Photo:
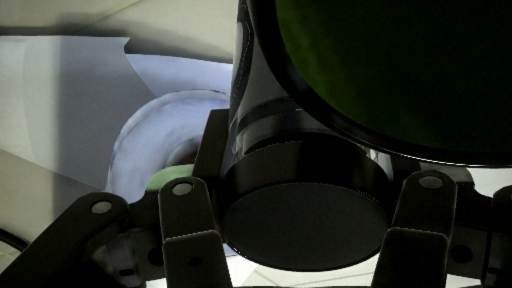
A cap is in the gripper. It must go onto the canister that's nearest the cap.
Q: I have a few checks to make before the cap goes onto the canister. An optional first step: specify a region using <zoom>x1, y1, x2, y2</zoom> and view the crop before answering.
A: <zoom>150, 8, 430, 288</zoom>
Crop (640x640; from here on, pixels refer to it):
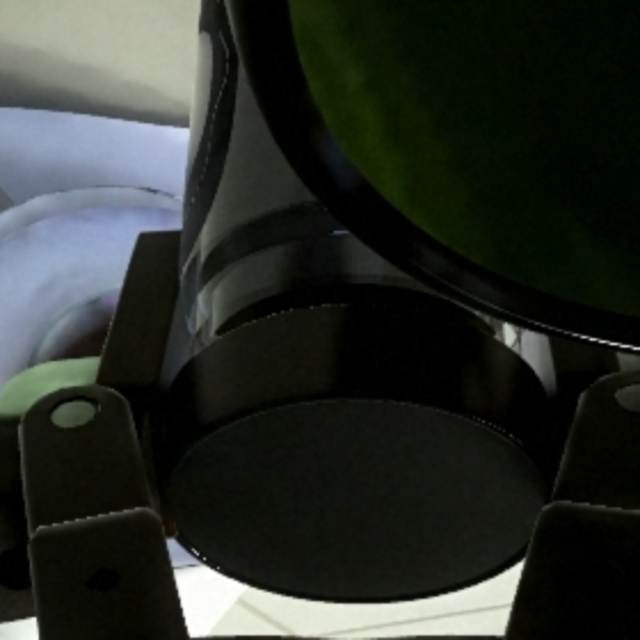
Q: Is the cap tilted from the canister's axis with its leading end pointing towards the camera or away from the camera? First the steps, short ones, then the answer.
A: If it were straight, the cap would be seen about 62° from end-on
It's seen about 55° from end-on
Its tail end leans 62 - 55 = 7° towards the camera, so its leading end points away from the camera
Final answer: Away
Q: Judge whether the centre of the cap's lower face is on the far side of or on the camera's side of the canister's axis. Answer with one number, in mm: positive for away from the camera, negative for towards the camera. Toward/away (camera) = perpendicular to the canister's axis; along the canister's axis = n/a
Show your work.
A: Leading end at [355, 424], canister at [354, 326]
Gap along the axis ≈ 13.1 mm
Pushed straight on, it lands at [355, 329]
Its miss has a component of 2.1 px away from the camera
Scale that way ≈ 4.31 px/mm
Offset = 2.1 / 4.31 = 0.5 mm
Final answer: 0.5
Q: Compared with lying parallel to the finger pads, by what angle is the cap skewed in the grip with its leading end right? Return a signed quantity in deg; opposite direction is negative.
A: 0
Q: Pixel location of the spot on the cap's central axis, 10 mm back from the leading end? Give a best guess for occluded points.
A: [355, 497]
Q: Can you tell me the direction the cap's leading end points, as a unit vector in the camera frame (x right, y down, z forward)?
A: [0.05, -0.77, 0.63]
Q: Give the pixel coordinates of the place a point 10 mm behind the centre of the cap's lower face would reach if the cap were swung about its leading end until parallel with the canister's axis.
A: [355, 503]
